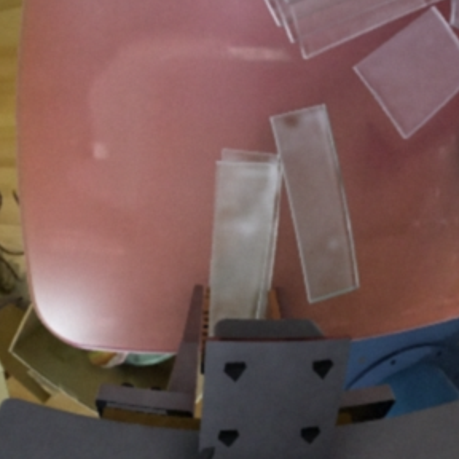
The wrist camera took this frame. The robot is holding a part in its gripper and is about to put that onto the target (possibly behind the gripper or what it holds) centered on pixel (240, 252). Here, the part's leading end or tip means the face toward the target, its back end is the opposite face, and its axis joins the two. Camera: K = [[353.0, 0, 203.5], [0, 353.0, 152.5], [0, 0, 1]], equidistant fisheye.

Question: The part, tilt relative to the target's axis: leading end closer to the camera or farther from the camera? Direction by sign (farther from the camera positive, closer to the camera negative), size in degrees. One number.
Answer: -7
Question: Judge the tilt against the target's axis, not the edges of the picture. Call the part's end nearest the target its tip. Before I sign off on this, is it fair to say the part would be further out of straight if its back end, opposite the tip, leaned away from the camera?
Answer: Yes
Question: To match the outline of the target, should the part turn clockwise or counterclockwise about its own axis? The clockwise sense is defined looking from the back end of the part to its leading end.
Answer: clockwise
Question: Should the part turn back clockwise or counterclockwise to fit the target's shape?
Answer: clockwise
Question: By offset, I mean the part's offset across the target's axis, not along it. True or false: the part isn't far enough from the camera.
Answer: False
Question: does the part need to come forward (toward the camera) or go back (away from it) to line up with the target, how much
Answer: forward, 4.4 mm
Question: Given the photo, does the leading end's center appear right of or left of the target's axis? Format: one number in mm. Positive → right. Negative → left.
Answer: -0.8
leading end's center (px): (241, 268)
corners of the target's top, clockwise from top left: (222, 147), (280, 153), (254, 341), (201, 337)
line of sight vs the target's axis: 17°
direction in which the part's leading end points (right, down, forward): [0.03, -0.14, 0.99]
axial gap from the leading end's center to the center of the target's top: 8.2 mm
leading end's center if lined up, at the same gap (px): (241, 258)
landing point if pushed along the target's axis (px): (239, 262)
